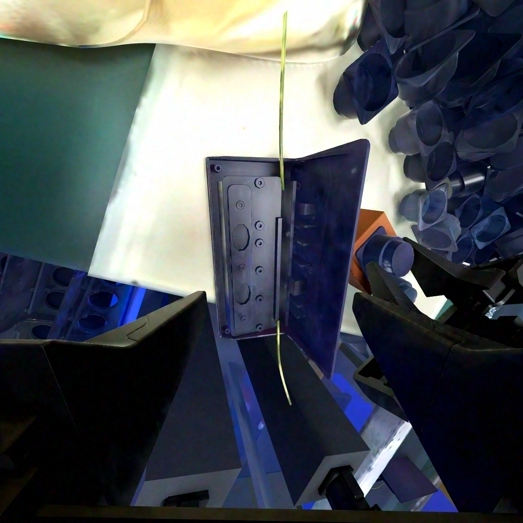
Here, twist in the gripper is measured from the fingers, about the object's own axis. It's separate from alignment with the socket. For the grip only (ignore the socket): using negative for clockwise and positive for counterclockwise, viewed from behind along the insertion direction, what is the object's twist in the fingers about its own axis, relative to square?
11°
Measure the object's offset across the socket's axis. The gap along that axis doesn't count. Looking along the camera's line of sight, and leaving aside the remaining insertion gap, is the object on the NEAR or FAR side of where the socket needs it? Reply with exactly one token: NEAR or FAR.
NEAR
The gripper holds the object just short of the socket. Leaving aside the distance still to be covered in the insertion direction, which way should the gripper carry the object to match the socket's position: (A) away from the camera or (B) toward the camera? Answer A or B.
A
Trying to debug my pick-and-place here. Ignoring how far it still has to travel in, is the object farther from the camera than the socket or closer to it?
Closer
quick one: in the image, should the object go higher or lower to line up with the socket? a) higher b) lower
b
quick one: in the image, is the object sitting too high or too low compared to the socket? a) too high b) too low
a
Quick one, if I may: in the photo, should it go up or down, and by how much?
Down, 2 mm
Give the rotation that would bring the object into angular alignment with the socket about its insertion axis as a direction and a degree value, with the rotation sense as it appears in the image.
anticlockwise 8 deg
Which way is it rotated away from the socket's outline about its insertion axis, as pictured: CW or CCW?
CW
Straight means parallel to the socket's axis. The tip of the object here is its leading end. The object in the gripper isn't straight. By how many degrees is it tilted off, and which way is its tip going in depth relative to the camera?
3°, tip toward the camera
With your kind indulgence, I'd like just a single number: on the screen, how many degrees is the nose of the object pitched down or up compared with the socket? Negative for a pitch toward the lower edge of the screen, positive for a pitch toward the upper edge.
-7°
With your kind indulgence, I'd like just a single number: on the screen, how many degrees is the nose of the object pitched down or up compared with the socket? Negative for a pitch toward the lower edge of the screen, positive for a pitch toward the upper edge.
-7°
